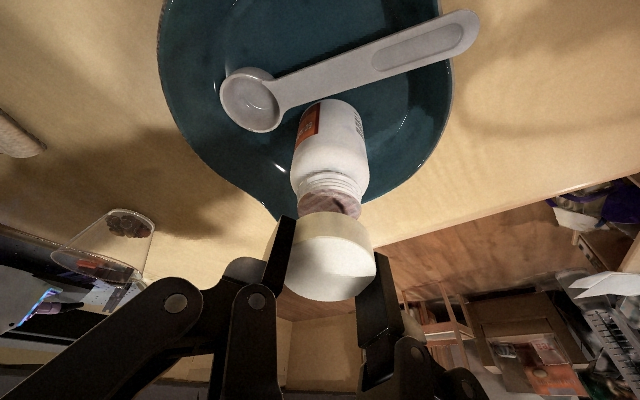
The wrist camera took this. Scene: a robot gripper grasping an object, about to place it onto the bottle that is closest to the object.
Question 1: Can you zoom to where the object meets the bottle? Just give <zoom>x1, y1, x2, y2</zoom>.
<zoom>250, 140, 390, 280</zoom>
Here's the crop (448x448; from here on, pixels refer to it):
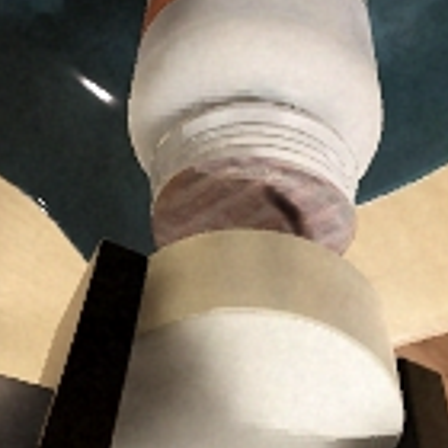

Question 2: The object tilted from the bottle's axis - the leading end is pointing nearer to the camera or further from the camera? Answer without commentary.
further

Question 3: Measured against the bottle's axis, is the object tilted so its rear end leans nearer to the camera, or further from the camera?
nearer

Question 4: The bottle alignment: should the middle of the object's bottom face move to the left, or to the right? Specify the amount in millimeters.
right, 0.1 mm
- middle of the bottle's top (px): x=249, y=232
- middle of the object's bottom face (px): x=247, y=339
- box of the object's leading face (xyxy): [108, 227, 388, 430]
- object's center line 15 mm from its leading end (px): x=244, y=416
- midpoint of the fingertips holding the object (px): x=250, y=340
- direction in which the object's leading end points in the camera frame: [0.05, -0.56, 0.83]
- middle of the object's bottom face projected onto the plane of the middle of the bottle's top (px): x=249, y=231
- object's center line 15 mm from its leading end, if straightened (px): x=245, y=432
